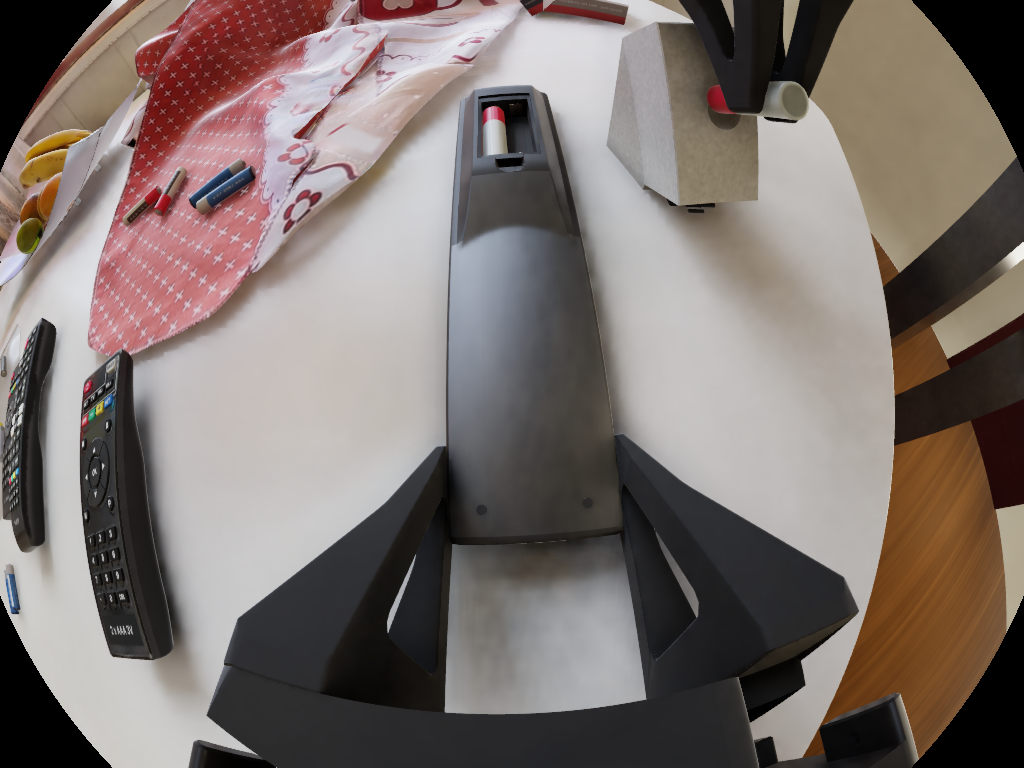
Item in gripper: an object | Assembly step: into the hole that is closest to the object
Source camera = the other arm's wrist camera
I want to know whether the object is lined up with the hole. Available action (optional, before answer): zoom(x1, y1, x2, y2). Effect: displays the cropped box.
zoom(670, 60, 770, 160)
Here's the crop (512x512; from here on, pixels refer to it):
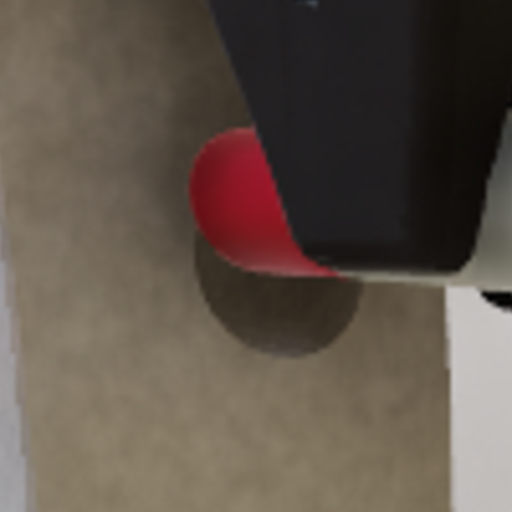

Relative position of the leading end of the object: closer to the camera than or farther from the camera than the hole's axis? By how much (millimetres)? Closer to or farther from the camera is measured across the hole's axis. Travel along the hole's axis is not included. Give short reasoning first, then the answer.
Leading end at x=246, y=200, hole at x=280, y=263
Gap along the axis ≈ 0.9 mm
Pushed straight in, it lands at x=239, y=200
Its miss has a component of 39.4 px closer to the camera
Scale that way ≈ 12.47 px/mm
Offset = 39.4 / 12.47 = 3.2 mm
So: 3.2 mm closer

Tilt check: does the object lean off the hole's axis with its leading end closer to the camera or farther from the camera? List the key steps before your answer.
If it were straight, the object would be seen about 30° from end-on
It's seen about 27° from end-on
Its rear end leans 30 - 27 = 3° closer to the camera, so its leading end points farther from the camera
So: farther

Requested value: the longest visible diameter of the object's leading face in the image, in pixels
146

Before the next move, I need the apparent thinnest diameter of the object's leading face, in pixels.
122

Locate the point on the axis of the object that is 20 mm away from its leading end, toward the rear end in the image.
x=396, y=199

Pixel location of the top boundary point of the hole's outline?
x=277, y=167

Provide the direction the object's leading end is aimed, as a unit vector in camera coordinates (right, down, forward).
[0.03, -0.63, 0.78]

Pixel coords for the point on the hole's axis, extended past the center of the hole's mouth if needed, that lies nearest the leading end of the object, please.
x=287, y=263

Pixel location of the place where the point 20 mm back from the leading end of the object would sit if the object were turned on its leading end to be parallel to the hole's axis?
x=410, y=215
